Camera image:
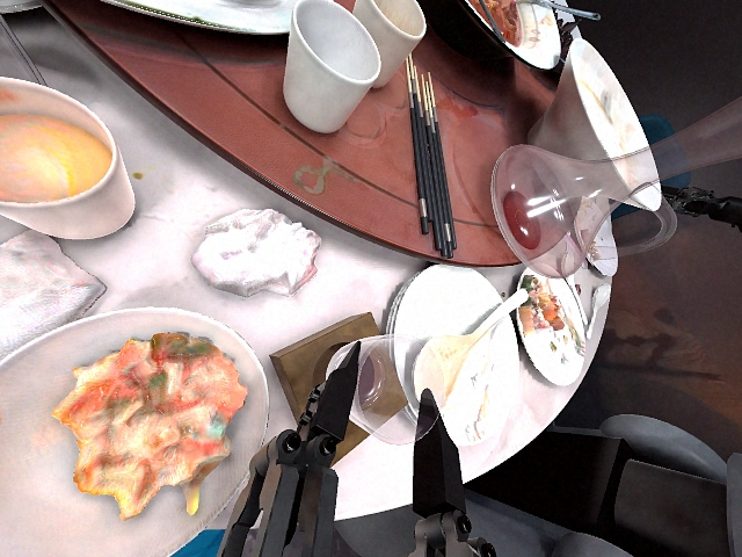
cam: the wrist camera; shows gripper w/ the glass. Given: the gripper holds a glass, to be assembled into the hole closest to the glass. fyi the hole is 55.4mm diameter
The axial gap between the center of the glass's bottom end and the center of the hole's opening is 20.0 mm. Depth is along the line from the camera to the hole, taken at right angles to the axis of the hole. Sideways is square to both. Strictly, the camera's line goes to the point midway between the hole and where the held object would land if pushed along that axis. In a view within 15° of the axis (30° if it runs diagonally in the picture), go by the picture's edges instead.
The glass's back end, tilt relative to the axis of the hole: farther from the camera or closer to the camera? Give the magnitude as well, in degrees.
closer, 6.0°

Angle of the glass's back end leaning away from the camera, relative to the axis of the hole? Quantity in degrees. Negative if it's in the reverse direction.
-6.0

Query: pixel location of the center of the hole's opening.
(345, 376)

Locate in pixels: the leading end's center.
(356, 375)

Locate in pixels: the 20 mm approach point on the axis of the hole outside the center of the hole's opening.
(356, 379)

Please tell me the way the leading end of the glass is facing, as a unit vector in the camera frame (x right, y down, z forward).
[-0.40, 0.25, 0.88]

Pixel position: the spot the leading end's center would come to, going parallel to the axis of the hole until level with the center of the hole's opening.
(346, 373)

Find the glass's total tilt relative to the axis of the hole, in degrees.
6.0°
